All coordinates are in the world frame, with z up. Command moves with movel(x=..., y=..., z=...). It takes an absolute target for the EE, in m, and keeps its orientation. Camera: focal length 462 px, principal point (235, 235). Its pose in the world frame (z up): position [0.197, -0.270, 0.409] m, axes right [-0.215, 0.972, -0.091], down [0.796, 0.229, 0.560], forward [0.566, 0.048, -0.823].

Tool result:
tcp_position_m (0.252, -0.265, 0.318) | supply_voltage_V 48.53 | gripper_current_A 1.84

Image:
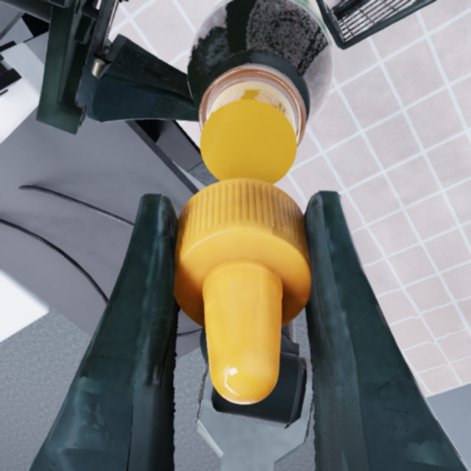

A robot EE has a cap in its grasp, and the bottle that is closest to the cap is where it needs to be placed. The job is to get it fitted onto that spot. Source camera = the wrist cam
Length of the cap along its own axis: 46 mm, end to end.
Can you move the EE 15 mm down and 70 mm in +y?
movel(x=0.252, y=-0.195, z=0.303)
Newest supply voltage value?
48.53 V
